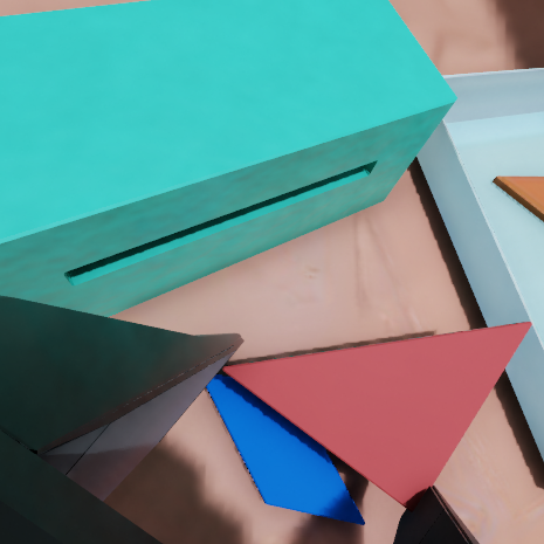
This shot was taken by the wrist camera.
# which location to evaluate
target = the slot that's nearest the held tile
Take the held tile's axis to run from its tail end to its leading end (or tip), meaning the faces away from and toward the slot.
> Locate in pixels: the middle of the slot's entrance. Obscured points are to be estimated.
(246, 214)
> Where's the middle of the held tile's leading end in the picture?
(388, 342)
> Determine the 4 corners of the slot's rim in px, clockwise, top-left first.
(62, 273), (378, 159), (369, 175), (72, 286)
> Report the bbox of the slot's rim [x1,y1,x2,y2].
[62, 159, 378, 286]
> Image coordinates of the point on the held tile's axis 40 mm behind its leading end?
(410, 498)
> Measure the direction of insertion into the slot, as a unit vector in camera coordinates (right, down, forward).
[-0.52, -0.84, 0.16]
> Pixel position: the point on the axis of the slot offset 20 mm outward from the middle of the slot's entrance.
(282, 275)
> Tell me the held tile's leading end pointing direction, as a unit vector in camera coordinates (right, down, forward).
[-0.13, -0.98, 0.12]
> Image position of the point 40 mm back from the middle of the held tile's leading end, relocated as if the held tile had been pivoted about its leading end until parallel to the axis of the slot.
(472, 479)
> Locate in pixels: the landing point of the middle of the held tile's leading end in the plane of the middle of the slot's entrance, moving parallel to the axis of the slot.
(297, 190)
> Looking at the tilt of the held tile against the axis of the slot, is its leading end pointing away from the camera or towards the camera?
towards
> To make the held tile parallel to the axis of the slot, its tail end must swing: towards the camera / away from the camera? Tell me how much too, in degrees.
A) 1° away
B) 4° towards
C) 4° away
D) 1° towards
B
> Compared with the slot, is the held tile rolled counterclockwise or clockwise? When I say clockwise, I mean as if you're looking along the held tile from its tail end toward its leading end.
counterclockwise
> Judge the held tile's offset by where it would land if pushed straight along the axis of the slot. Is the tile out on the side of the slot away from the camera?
Yes
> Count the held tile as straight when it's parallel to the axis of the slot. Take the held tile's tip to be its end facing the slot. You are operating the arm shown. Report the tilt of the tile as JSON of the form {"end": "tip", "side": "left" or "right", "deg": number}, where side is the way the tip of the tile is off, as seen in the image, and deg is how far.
{"end": "tip", "side": "right", "deg": 23}
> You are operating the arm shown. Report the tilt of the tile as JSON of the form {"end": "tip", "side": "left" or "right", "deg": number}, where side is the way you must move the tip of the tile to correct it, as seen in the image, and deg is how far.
{"end": "tip", "side": "left", "deg": 23}
